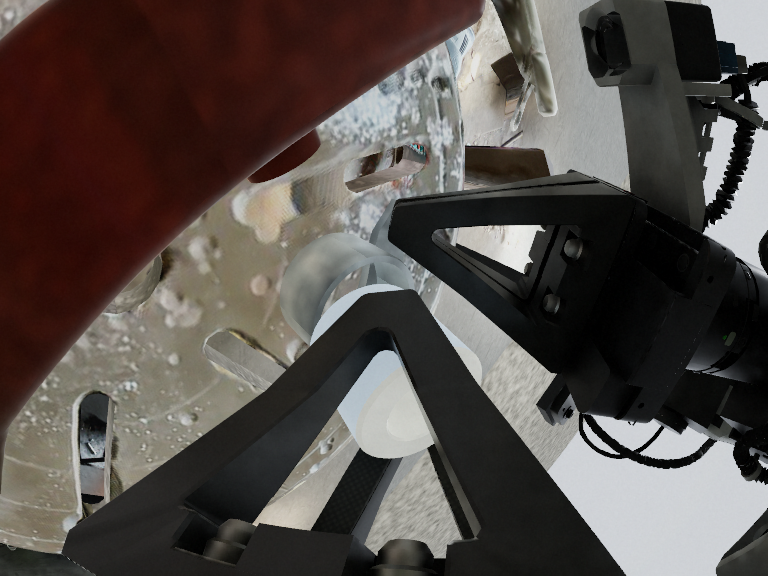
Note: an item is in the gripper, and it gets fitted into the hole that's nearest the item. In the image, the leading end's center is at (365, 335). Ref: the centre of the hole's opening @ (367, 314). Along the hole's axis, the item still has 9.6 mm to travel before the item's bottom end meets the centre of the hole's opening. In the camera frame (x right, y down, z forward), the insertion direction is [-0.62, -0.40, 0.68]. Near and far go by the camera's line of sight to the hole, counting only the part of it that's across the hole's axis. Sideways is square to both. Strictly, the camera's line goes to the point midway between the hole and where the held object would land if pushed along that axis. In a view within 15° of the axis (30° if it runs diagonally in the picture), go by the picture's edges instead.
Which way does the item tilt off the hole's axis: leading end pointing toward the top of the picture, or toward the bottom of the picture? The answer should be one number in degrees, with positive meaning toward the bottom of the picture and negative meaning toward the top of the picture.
-9
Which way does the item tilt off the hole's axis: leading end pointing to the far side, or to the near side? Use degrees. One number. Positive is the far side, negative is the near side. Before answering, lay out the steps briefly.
If it were straight, the item would be seen about 49° from end-on
It's seen about 44° from end-on
Its tail end leans 49 - 44 = 5° to the near side, so its leading end points to the far side
=> +5
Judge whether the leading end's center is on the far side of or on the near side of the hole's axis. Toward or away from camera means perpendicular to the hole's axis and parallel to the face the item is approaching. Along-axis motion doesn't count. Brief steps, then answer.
Leading end at (365, 335), hole at (367, 314)
Gap along the axis ≈ 9.6 mm
Pushed straight in, it lands at (346, 320)
Its miss has a component of 13.1 px to the near side
Scale that way ≈ 2.25 px/mm
Offset = 13.1 / 2.25 = 5.8 mm
=> Near side
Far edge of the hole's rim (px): (394, 336)
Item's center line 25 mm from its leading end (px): (409, 391)
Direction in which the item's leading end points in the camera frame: [-0.47, -0.46, 0.76]
